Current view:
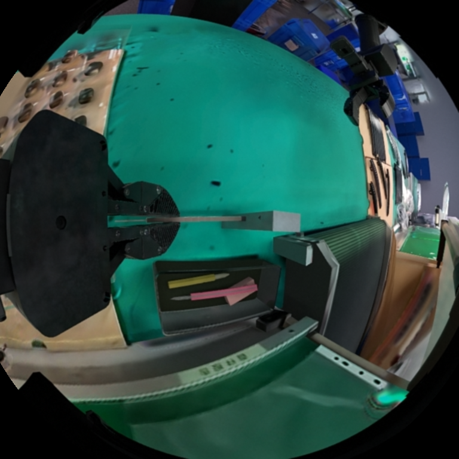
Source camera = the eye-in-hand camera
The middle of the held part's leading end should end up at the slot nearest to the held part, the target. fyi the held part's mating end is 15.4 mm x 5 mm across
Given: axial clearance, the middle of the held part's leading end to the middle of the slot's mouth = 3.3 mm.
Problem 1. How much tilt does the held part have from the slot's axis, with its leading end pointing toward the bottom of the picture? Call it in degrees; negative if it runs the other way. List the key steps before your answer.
Leading end at [238, 218]
50 mm back along its center line: [200, 218]
If it were straight, that would be at [200, 216]
The difference has a component of 2.9 px toward the bottom of the picture
At about 0.88 px/mm, that's 2.9 / 0.88 = 3.3 mm
Its tail end leans asin(3.3 / 50) = 4° that way, so its leading end points toward the top of the picture
Final answer: -4
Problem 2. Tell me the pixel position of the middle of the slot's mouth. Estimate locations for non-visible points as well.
[242, 218]
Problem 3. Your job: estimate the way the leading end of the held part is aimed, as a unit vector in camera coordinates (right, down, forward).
[0.90, -0.03, 0.44]
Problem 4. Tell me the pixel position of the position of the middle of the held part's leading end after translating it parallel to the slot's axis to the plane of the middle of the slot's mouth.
[241, 218]
